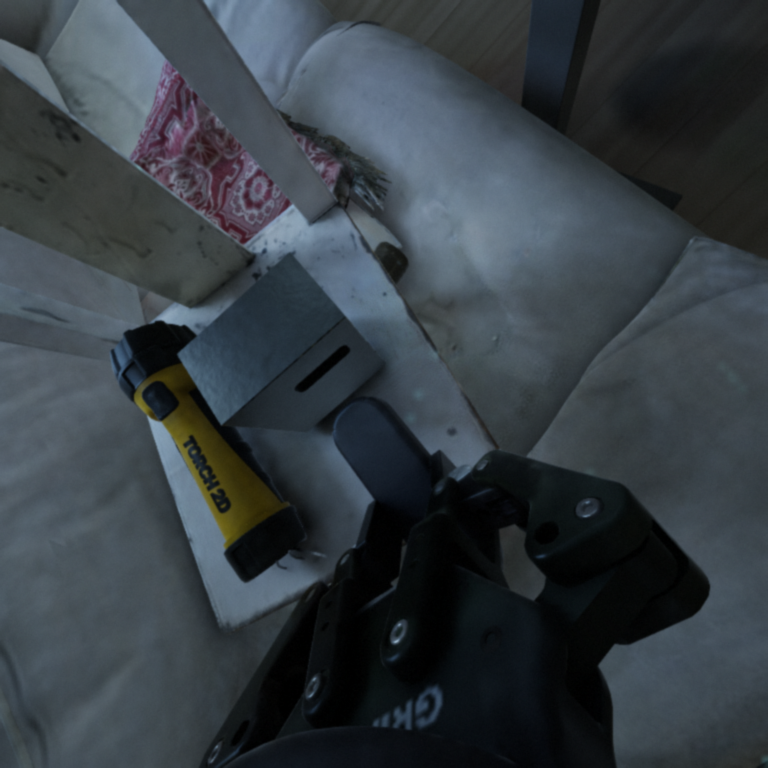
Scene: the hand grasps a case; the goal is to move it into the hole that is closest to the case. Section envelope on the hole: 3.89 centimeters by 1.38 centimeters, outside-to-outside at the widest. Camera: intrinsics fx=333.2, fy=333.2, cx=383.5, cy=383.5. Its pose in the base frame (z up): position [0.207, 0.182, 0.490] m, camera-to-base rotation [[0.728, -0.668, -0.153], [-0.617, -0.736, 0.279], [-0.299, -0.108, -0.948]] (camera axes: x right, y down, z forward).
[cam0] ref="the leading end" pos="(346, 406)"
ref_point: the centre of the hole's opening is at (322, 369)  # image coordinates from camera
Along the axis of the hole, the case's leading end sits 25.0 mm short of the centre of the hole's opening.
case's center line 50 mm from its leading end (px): (403, 479)
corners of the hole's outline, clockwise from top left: (291, 389), (344, 343), (352, 350), (303, 393)
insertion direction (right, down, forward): [-0.62, -0.74, 0.28]
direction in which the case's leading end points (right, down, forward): [-0.61, -0.74, 0.26]
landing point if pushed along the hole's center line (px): (321, 373)
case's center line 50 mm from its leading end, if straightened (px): (403, 478)

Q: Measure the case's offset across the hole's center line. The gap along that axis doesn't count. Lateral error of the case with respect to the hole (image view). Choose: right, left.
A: Left

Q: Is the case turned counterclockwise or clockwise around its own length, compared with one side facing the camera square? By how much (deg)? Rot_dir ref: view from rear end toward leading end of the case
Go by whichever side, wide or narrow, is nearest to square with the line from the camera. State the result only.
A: counterclockwise, 25°

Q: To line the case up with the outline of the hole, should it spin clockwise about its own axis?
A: yes

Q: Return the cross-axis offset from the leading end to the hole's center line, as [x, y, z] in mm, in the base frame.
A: [3.0, 0.0, 3.1]

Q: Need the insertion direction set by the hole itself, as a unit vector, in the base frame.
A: [0.00, 1.00, 0.00]

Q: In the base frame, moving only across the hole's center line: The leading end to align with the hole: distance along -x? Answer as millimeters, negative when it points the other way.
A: -3

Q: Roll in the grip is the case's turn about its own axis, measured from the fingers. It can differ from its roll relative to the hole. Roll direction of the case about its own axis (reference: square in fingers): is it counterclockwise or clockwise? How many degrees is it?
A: counterclockwise, 5°

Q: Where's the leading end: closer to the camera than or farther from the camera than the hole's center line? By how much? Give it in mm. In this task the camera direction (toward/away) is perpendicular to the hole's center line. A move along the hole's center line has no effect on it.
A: farther, 4 mm

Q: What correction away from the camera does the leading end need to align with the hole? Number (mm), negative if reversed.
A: -4

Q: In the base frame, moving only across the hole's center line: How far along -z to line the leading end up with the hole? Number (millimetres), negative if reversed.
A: -3
